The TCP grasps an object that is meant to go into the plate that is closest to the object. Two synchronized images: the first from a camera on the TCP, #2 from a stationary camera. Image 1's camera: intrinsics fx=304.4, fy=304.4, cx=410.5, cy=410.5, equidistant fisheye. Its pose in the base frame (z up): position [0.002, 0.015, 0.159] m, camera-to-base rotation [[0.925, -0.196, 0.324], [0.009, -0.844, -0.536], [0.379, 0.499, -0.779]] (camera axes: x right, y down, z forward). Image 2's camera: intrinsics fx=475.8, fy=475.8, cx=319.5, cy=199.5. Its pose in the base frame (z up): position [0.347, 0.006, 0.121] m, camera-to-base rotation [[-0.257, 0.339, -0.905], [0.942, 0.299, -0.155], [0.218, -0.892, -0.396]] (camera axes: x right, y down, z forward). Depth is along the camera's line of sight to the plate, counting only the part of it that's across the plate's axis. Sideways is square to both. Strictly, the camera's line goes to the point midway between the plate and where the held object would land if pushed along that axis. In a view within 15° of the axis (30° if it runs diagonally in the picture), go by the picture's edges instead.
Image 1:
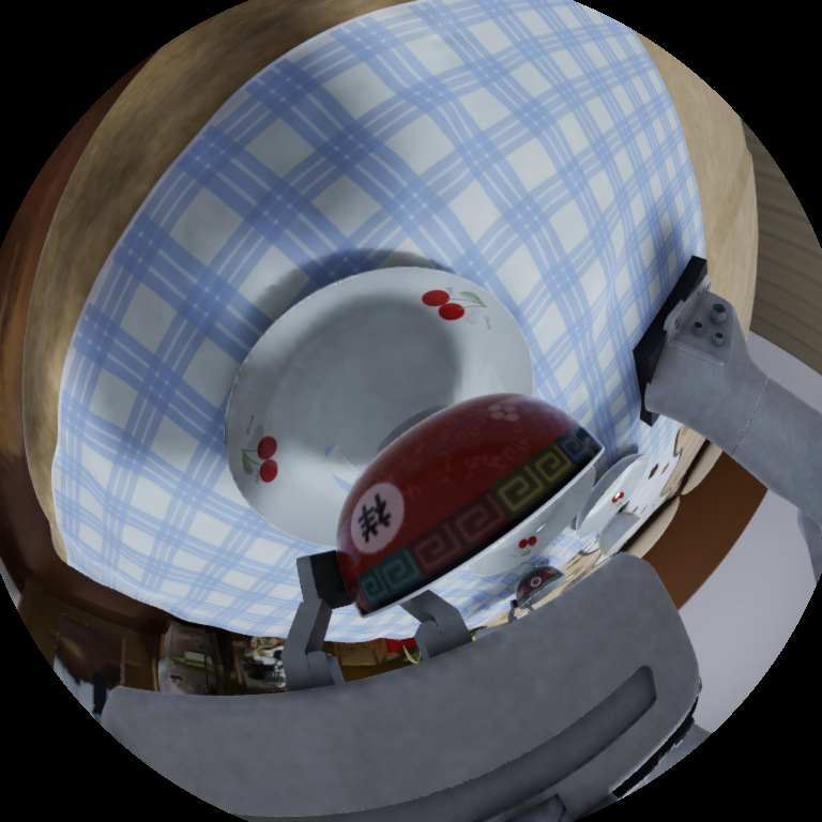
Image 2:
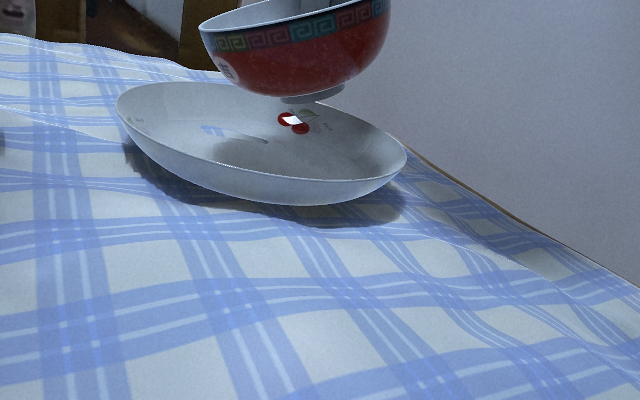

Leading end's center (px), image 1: (416, 438)
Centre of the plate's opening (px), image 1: (401, 445)
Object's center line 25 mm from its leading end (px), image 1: (447, 483)
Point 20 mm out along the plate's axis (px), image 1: (415, 467)
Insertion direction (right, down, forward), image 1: [-0.38, -0.50, 0.78]
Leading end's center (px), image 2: (312, 92)
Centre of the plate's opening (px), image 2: (268, 121)
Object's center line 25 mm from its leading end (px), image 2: (304, 53)
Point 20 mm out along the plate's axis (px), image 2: (274, 92)
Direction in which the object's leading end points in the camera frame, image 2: [0.20, 0.86, 0.48]
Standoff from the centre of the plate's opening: 26 mm
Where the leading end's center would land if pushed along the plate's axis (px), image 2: (304, 130)
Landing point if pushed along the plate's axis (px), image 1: (396, 409)

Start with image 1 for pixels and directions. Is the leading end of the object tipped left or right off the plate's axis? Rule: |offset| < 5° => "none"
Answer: none

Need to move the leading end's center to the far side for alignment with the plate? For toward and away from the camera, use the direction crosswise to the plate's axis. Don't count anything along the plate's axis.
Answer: Yes

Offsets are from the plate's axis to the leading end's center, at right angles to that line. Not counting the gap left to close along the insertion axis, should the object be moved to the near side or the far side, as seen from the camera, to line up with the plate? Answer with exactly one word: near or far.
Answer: far

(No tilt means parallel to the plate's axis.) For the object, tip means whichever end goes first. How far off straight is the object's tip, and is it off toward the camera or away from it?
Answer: 24.5°, toward the camera

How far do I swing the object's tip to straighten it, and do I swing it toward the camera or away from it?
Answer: 24.5°, away from the camera

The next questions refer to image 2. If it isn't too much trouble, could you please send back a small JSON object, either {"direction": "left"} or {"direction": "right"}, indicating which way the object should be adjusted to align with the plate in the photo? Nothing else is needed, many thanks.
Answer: {"direction": "left"}
